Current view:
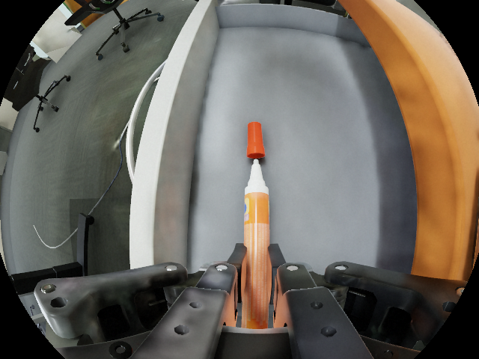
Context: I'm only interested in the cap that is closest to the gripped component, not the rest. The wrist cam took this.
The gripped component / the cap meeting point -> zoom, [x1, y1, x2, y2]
[210, 110, 310, 210]
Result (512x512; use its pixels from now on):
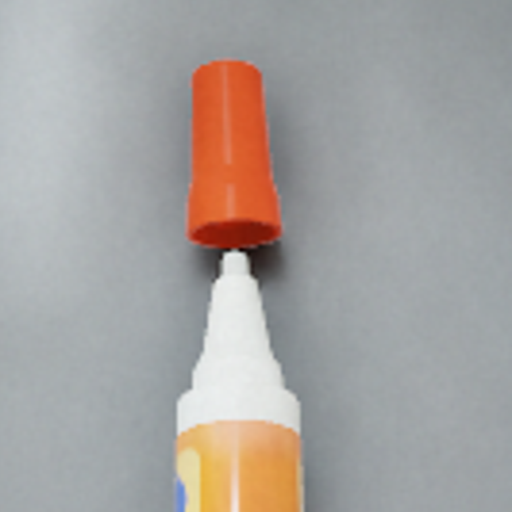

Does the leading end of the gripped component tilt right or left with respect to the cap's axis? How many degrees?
1° right

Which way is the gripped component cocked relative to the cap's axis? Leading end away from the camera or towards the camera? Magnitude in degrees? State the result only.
16° away

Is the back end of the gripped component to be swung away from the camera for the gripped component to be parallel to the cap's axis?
yes

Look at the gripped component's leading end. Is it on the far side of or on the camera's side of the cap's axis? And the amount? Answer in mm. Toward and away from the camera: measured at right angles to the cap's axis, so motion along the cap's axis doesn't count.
4.4 mm to the camera's side

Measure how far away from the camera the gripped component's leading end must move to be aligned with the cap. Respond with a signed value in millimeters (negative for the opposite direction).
4.4

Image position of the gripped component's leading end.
x=235, y=254

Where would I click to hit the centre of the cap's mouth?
x=234, y=234

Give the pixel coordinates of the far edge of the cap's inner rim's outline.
x=235, y=246

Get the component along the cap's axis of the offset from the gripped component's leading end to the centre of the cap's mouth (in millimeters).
4.4

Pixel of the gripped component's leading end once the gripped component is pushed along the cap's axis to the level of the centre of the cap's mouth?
x=233, y=225

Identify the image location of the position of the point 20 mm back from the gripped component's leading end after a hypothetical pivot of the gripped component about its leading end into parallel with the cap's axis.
x=240, y=392

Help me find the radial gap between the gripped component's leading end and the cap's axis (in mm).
4.4
